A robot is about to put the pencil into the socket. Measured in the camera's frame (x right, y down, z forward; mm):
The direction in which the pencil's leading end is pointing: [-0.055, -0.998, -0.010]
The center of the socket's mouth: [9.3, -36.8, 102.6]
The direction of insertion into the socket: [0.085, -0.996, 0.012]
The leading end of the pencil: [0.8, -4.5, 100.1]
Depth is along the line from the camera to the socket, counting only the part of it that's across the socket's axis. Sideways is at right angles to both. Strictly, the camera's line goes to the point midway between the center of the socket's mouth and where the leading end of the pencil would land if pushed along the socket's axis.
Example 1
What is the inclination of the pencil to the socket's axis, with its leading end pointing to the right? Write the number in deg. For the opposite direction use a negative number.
-8
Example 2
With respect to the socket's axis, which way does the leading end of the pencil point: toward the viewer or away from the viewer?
Toward
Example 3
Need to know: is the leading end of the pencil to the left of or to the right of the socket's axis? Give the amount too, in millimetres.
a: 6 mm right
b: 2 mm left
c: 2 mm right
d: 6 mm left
d
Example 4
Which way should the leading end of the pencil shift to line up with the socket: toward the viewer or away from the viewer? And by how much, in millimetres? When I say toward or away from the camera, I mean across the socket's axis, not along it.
2 mm away
